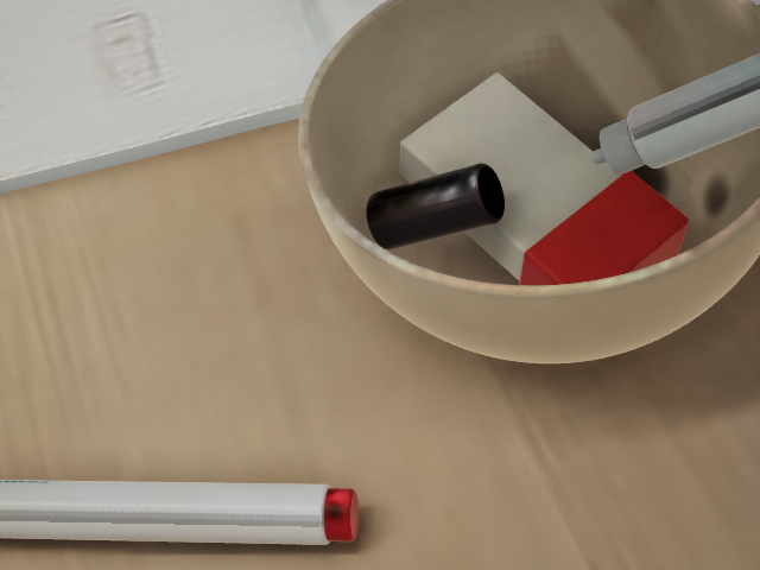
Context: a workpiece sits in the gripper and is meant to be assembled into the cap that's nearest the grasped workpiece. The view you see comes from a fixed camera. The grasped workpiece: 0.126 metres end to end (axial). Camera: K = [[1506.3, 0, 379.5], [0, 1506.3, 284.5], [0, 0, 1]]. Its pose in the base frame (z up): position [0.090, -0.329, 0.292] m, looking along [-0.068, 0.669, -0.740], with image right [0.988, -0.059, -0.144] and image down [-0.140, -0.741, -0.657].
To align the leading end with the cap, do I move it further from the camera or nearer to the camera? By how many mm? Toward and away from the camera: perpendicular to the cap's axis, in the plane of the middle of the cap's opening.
Nearer, 4.5 mm

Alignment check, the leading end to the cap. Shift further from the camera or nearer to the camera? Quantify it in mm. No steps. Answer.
Nearer, 4.5 mm

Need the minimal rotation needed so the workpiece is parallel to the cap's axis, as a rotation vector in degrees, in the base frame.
[3, 6, -3]

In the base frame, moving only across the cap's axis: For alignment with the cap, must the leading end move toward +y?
No

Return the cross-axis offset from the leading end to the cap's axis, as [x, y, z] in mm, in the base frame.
[-1.7, -4.0, 1.7]

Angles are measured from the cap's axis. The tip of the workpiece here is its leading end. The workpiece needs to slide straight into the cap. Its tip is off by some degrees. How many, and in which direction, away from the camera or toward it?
2 degrees, away from the camera.

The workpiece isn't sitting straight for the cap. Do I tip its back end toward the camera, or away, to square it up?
Away

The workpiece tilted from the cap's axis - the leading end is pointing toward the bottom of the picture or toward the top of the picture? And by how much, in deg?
Down, 7°

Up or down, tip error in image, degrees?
Down 7°

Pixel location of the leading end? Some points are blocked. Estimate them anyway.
x=592, y=159

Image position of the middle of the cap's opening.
x=491, y=192

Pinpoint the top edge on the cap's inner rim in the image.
x=484, y=166

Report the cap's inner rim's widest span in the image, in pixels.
54 px

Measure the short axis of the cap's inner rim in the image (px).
22 px

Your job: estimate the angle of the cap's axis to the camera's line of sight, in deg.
66°

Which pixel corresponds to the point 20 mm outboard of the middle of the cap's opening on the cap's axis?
x=568, y=172

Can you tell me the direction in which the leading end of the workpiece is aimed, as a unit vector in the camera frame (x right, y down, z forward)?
[-0.79, 0.32, 0.52]

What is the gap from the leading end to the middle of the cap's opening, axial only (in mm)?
24.8 mm

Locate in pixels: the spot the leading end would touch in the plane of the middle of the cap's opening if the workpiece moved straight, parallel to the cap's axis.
x=497, y=185
